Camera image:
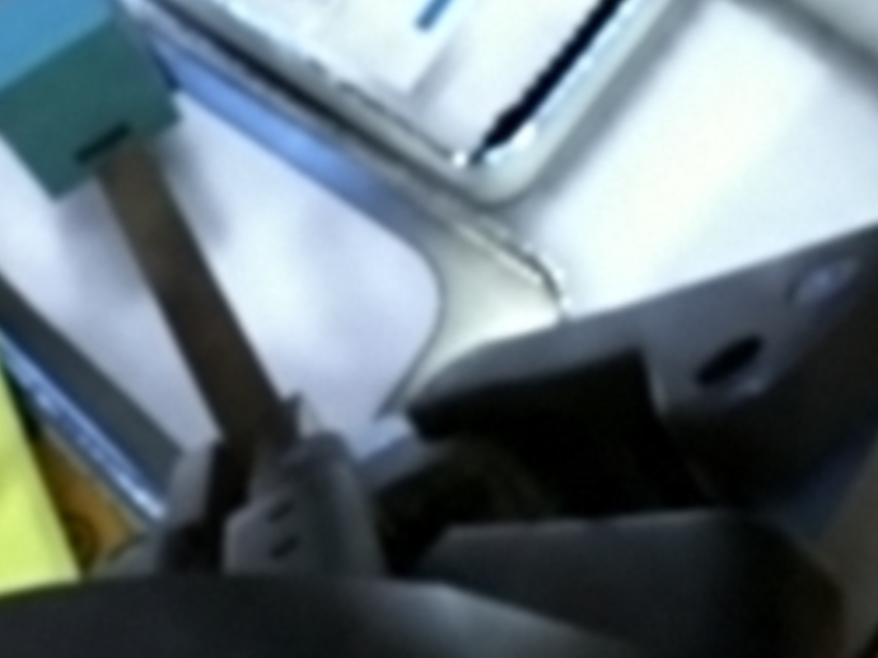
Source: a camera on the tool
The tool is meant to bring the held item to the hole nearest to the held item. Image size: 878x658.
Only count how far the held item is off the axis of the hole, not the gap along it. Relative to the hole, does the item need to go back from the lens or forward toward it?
Back from the lens, 3 mm.
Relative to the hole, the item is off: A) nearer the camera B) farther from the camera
A
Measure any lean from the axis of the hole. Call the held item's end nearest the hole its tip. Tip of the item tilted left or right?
Left
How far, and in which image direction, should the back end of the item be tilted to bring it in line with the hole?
4.5° to the left
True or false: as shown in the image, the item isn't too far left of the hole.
True
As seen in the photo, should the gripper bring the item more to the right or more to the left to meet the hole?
It should bring it more to the left.
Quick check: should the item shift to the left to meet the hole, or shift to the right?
It should shift to the left.
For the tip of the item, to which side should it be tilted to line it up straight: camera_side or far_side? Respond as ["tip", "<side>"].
["tip", "far_side"]
